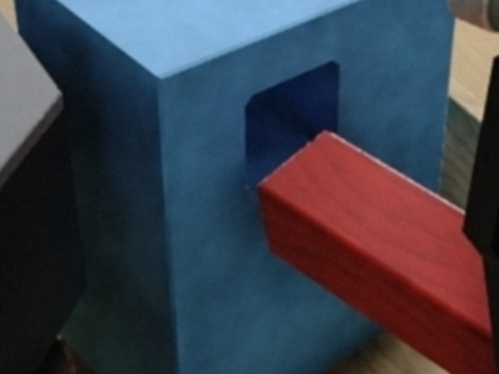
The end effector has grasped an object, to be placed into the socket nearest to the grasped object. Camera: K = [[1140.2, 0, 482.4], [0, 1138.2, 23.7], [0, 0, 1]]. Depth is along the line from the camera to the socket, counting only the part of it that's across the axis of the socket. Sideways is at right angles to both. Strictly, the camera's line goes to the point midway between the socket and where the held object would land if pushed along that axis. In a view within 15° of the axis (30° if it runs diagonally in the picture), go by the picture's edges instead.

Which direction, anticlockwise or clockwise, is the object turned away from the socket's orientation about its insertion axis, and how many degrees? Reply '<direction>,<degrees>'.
anticlockwise,11

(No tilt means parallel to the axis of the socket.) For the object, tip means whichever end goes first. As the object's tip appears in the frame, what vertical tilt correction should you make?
Tip tilted up

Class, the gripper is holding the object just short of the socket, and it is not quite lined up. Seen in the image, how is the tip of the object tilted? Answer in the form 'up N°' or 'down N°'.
down 4°

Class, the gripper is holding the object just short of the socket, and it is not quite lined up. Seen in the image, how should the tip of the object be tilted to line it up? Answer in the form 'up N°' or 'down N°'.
up 4°

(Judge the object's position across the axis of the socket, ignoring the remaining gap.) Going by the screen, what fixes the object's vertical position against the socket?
Bring it higher

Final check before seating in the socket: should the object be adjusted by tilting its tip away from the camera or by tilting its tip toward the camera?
It should be adjusted by tilting its tip 5° away from the camera.

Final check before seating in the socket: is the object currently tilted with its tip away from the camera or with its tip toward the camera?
It is tilted with its tip 5° toward the camera.
